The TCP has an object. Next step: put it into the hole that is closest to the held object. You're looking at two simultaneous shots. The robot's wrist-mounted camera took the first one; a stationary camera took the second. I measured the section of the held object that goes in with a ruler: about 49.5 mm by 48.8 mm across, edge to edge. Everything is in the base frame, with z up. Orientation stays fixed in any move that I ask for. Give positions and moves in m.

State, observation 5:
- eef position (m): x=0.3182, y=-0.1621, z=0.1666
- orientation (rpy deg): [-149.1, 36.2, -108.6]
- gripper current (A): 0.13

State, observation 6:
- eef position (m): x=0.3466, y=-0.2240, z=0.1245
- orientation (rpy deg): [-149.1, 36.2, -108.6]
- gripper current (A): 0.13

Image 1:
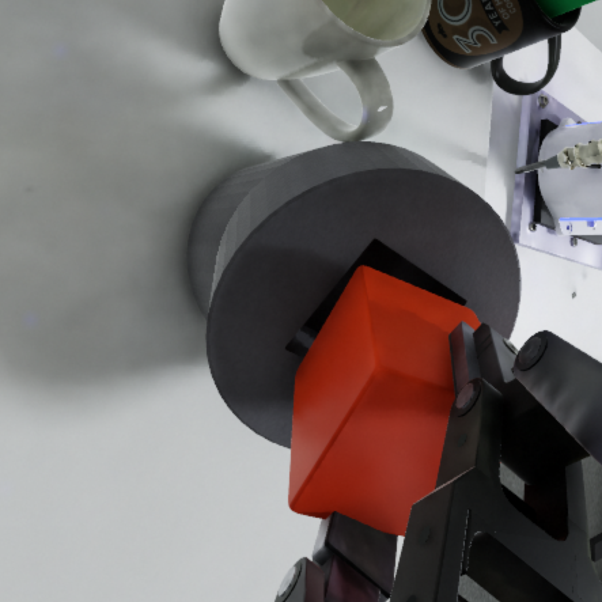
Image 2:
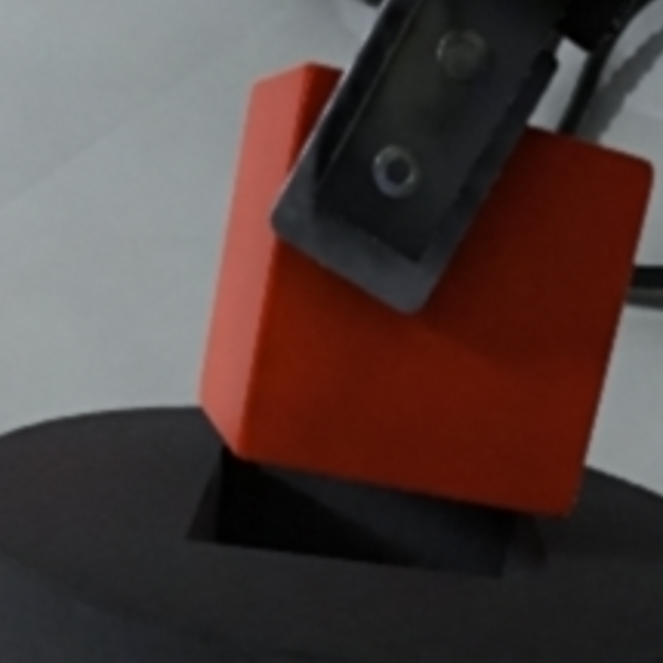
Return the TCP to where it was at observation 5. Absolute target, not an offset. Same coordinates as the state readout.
x=0.3182, y=-0.1621, z=0.1666

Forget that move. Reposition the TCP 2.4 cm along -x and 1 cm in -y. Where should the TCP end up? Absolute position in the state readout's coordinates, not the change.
x=0.3226, y=-0.2340, z=0.1245
